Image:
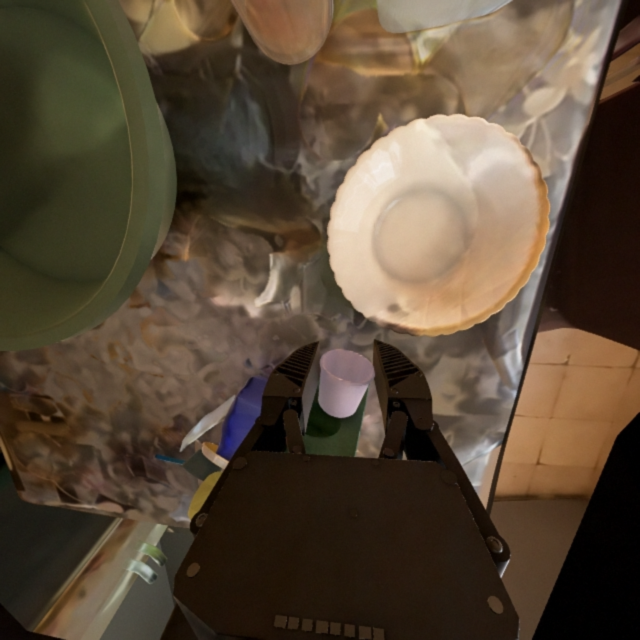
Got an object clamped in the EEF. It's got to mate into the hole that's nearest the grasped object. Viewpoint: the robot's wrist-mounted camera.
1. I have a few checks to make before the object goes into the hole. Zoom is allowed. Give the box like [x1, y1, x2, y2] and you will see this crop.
[270, 320, 410, 460]
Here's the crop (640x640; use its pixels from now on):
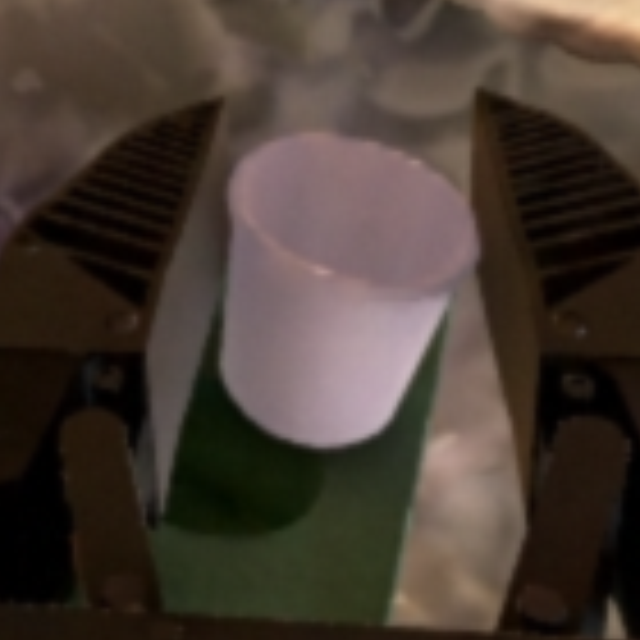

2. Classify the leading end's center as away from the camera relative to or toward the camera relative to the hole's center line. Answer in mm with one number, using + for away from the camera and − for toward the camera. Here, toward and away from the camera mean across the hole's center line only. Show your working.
Leading end at (306, 383), hole at (207, 449)
Gap along the axis ≈ 4.0 mm
Pushed straight in, it lands at (301, 403)
Its miss has a component of 70.0 px away from the camera
Scale that way ≈ 3.75 px/mm
Offset = 70.0 / 3.75 = 18.7 mm
Answer: 18.7

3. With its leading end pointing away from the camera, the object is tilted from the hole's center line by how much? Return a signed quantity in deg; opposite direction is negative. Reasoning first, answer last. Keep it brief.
Leading end at (306, 383)
30 mm back along its center line: (345, 244)
If it were straight, that would be at (348, 230)
The difference has a component of 12.4 px toward the camera
At about 2.88 px/mm, that's 12.4 / 2.88 = 4.3 mm
Its back end leans asin(4.3 / 30) = 8° that way, so its leading end points away from the camera
Answer: 8

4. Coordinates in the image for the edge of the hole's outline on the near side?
(183, 529)

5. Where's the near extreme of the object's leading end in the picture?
(293, 447)

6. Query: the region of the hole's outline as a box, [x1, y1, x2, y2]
[90, 375, 324, 537]

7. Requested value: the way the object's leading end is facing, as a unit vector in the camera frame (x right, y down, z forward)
[-0.18, 0.88, 0.44]

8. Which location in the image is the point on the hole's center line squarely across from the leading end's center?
(213, 428)
